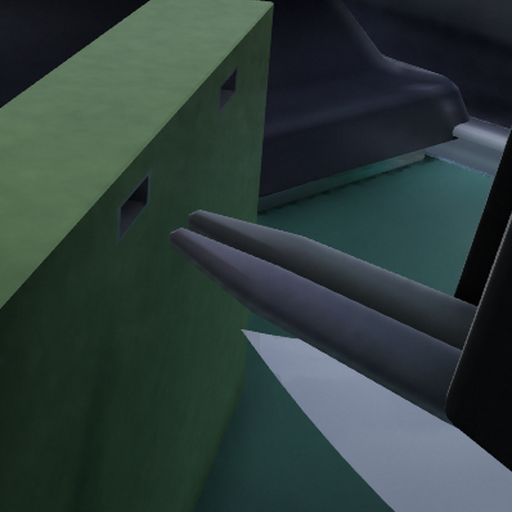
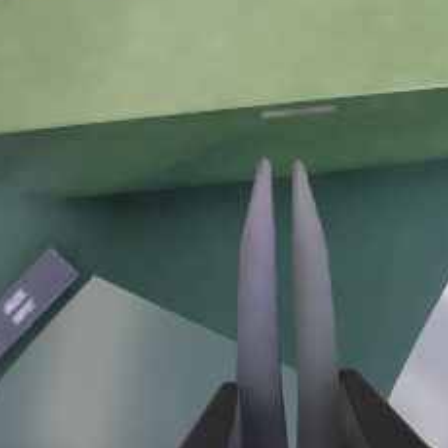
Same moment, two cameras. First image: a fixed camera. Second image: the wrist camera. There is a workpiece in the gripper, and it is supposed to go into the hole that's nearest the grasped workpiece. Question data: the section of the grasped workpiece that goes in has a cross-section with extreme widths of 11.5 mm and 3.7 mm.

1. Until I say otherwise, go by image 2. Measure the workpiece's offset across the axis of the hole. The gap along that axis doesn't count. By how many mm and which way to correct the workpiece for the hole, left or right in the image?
4 mm right
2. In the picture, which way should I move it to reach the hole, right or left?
right
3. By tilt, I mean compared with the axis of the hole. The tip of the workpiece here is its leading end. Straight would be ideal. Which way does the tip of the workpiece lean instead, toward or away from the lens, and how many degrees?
Toward the lens, 16°
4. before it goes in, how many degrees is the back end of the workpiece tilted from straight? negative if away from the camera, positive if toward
-16°
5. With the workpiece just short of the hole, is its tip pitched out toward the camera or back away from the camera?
Out toward the camera
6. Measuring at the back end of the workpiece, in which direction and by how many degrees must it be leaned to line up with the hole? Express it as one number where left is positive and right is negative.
-5°
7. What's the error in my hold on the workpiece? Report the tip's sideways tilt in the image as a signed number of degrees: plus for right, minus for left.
5°
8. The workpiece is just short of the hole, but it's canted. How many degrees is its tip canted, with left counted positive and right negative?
-5°
